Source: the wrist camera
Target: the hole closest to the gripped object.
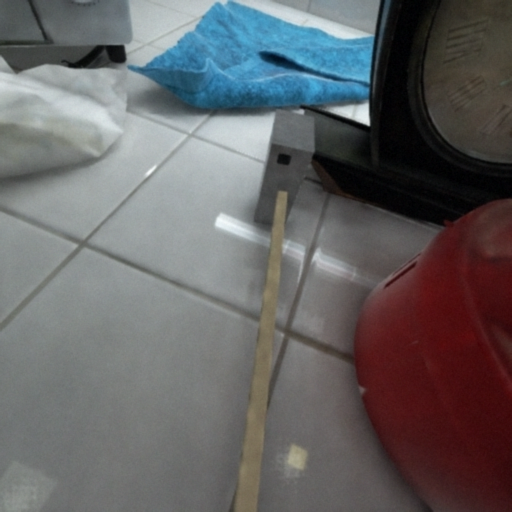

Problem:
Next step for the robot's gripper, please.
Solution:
Roll the gripped object 7 degrees clockwise, as seen from its tail end. Shift the gripped object 0.6 mm to the left and 4.6 mm nearer to the camera. Then push it straight in.
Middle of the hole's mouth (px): (284, 159)
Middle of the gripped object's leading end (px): (282, 194)
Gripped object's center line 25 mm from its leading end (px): (276, 239)
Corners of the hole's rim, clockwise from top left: (278, 152), (292, 155), (288, 165), (276, 163)
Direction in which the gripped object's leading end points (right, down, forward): [0.14, -0.81, 0.57]
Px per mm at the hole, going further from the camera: 1.9
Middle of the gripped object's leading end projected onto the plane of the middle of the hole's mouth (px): (284, 168)
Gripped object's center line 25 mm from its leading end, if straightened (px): (278, 241)
